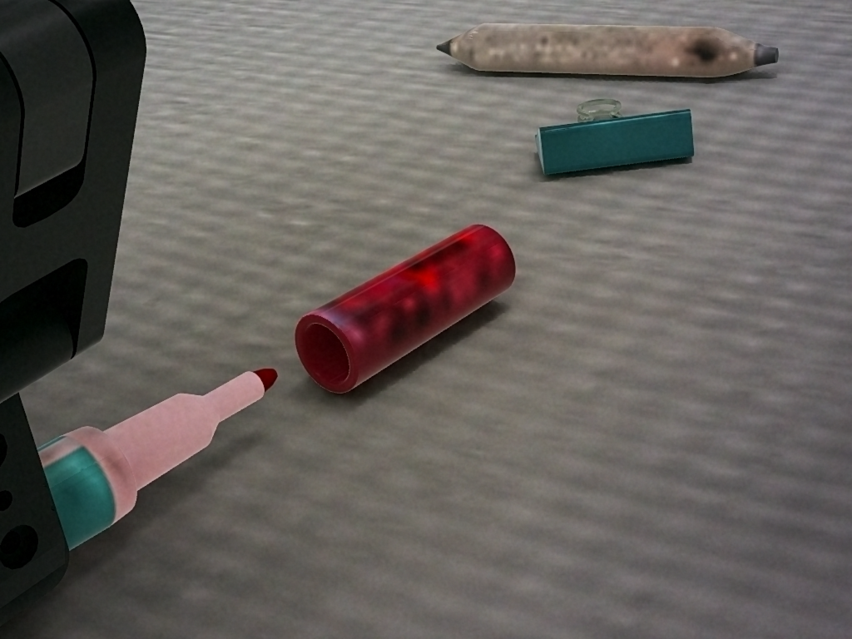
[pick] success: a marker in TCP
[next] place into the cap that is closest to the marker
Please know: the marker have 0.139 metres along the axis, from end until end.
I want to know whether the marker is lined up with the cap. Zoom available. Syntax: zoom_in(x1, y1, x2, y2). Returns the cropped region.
zoom_in(130, 260, 390, 520)
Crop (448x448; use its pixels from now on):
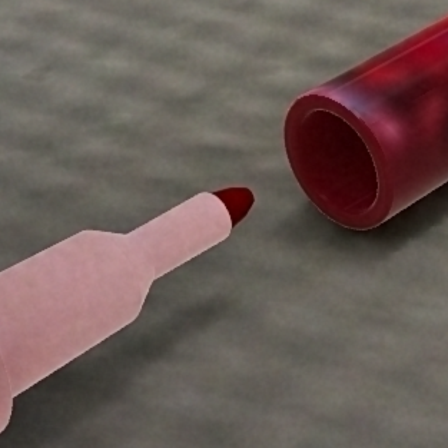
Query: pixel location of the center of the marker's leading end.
[247, 195]
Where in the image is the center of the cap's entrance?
[334, 163]
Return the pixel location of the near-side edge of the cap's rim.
[363, 146]
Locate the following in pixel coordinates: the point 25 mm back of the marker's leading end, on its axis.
[58, 304]
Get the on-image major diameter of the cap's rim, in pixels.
112 px
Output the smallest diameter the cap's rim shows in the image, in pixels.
66 px
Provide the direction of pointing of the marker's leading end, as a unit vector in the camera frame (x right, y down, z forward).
[0.67, -0.39, 0.63]
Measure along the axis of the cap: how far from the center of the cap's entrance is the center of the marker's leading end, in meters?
0.012 m
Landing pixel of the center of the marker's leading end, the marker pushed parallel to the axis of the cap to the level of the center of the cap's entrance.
[329, 148]
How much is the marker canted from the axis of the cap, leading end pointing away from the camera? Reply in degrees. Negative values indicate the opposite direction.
0
